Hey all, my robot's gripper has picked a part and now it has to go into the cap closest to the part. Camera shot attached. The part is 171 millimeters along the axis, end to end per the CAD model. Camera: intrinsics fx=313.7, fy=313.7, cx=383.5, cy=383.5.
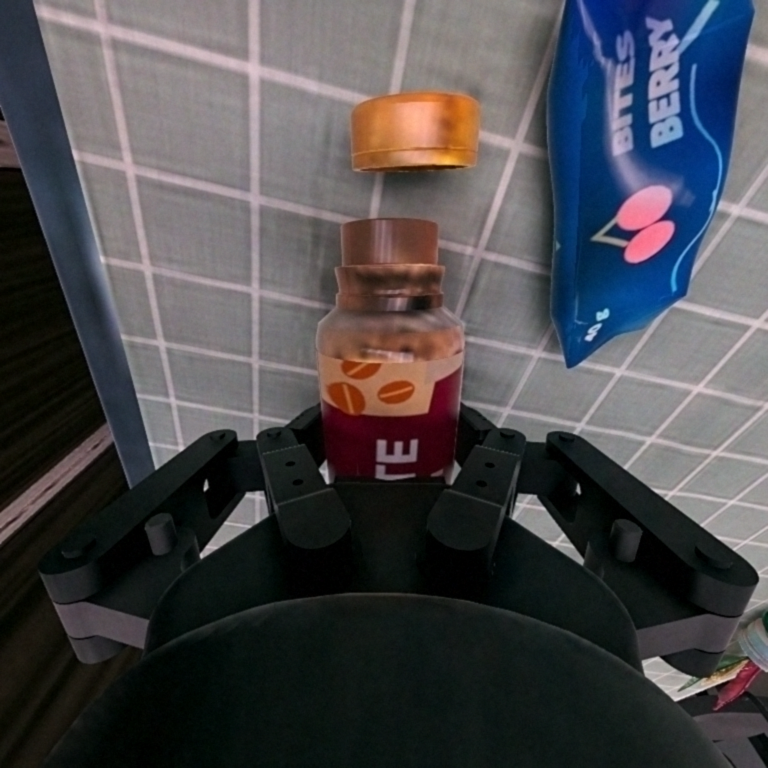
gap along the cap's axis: 15.8 mm
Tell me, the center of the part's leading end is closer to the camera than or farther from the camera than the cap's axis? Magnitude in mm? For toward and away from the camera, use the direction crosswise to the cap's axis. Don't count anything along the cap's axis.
Unclear from this view: probably between 13.0 mm closer and 9.0 mm farther. A closer look or another angle would help.
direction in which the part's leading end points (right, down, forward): [-0.01, -0.95, -0.33]
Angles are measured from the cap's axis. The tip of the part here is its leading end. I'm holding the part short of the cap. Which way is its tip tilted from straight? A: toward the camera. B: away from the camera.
B
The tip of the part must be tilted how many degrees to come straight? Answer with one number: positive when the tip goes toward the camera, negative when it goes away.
+13°
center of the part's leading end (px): (389, 226)
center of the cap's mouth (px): (413, 168)
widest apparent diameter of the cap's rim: 108 px
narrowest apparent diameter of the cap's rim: 6 px
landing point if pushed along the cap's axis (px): (388, 169)
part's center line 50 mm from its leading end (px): (390, 369)
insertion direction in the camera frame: [-0.03, -0.85, -0.53]
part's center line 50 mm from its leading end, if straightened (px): (391, 358)
